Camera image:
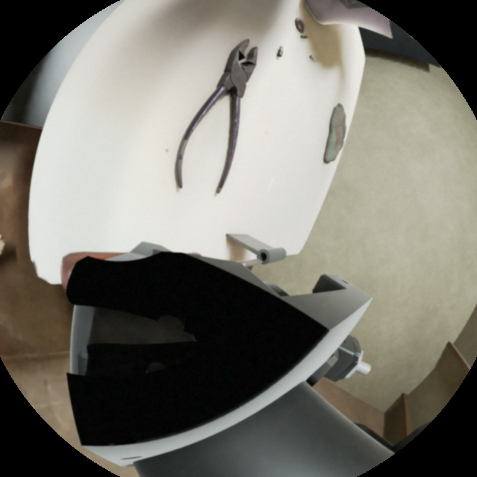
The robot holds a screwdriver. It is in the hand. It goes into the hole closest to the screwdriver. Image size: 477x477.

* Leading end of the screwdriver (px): [262, 261]
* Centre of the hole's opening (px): [263, 256]
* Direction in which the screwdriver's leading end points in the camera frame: [0.59, 0.05, 0.81]
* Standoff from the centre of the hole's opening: 0.1 mm
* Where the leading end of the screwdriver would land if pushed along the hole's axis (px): [262, 261]
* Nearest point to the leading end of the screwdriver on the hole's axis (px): [263, 256]
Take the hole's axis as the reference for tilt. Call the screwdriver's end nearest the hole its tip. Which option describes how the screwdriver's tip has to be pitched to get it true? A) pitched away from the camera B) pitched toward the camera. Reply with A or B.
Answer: B
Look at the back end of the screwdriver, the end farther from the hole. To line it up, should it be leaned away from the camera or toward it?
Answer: Away
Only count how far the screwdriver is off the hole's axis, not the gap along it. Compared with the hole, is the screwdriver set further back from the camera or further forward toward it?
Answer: Further back
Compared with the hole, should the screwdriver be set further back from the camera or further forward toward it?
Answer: Further forward
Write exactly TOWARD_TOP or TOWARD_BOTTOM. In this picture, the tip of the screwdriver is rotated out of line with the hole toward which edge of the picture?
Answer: TOWARD_BOTTOM
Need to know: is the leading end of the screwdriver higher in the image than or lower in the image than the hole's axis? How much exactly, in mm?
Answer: Lower, 5.6 mm
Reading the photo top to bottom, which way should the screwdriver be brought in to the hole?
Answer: Toward the top
